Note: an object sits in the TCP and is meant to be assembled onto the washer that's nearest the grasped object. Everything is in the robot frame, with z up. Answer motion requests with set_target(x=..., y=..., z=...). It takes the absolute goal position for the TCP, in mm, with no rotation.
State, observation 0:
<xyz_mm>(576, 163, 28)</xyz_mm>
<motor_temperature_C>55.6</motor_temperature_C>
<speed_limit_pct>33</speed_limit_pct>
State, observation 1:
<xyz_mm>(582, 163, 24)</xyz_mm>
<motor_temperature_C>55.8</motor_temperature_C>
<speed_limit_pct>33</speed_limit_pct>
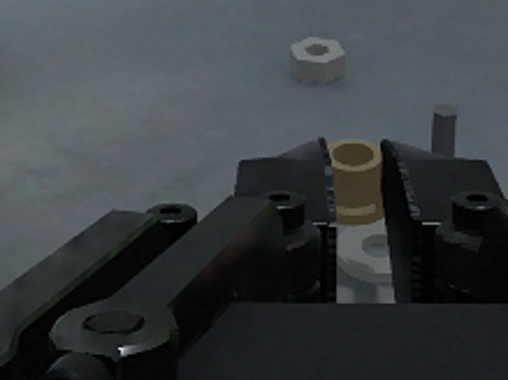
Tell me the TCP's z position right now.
24 mm
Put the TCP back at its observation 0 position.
set_target(x=576, y=163, z=28)
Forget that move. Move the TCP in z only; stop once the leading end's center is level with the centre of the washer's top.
set_target(x=582, y=163, z=8)
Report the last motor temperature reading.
55.8 C
